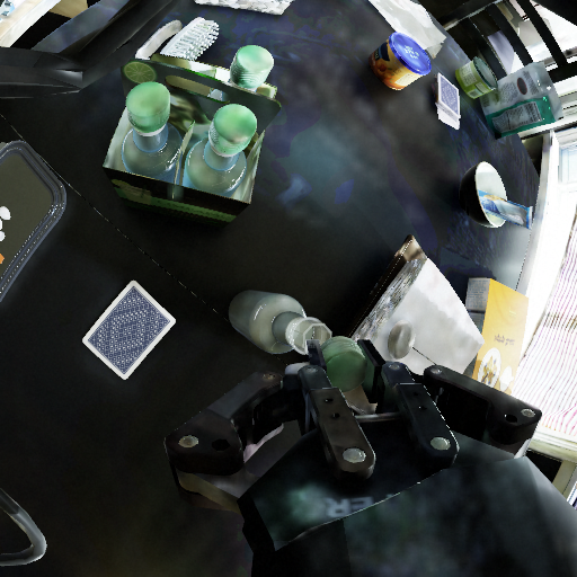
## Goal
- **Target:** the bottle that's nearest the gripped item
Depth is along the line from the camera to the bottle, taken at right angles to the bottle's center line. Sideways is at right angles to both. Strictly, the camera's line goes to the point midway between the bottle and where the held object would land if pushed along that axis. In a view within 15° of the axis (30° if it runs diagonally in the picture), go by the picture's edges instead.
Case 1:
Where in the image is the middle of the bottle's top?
[317, 339]
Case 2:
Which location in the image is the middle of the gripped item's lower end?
[338, 356]
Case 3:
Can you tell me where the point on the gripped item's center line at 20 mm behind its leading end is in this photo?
[345, 372]
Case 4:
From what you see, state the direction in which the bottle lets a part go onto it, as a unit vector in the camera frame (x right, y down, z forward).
[-0.38, -0.03, 0.93]
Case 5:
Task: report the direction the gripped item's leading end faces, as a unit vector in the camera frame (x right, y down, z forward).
[-0.02, -0.22, 0.98]
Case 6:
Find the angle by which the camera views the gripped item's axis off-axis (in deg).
28°
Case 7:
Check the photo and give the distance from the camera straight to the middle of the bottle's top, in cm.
17.6 cm
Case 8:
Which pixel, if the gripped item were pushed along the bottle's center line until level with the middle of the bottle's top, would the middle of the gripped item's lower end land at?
[327, 351]
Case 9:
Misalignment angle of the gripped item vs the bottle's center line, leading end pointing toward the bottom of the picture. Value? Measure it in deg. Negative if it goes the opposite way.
-19
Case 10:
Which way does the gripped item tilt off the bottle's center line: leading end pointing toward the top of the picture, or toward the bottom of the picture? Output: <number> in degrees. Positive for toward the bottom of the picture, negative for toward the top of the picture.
-19
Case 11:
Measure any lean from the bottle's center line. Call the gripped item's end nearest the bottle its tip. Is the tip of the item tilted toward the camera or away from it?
away
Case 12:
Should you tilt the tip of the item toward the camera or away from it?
toward
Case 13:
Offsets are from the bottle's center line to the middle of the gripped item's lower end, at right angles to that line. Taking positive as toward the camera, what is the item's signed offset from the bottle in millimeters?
-9.7 mm
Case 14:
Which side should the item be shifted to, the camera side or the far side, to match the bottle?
The camera side, 9.7 mm.
